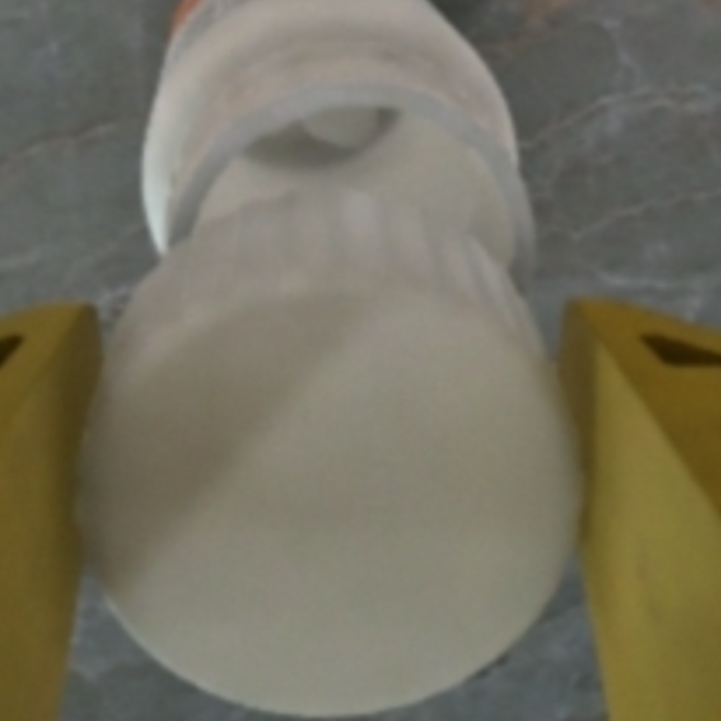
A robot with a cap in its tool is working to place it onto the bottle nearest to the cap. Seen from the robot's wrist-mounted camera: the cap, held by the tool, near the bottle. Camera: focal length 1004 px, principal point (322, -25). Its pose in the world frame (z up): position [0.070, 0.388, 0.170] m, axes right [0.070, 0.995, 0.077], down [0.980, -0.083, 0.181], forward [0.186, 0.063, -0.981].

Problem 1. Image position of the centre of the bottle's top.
(355, 263)

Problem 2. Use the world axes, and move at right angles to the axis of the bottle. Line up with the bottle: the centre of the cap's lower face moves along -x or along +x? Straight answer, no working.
-x

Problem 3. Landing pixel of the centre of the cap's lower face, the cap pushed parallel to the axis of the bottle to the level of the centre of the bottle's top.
(323, 379)

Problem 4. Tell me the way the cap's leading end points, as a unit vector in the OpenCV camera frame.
[-0.02, -0.19, 0.98]

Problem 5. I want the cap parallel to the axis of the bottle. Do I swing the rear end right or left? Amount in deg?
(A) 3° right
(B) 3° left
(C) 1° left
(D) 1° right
A

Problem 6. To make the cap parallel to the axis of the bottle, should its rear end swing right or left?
Right

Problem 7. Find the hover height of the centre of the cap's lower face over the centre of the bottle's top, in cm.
0.27 cm

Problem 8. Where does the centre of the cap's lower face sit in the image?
(326, 396)

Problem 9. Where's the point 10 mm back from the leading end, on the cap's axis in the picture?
(329, 467)

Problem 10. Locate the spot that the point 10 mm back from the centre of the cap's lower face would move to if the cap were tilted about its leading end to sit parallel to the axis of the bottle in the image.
(335, 466)

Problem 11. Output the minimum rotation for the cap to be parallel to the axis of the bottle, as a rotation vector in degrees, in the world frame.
[-3, 0, 0]

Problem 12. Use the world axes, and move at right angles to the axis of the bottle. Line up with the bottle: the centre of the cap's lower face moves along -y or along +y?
+y

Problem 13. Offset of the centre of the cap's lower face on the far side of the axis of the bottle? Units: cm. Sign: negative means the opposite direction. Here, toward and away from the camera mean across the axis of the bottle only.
1.14

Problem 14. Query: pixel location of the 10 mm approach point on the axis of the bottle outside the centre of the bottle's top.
(367, 317)
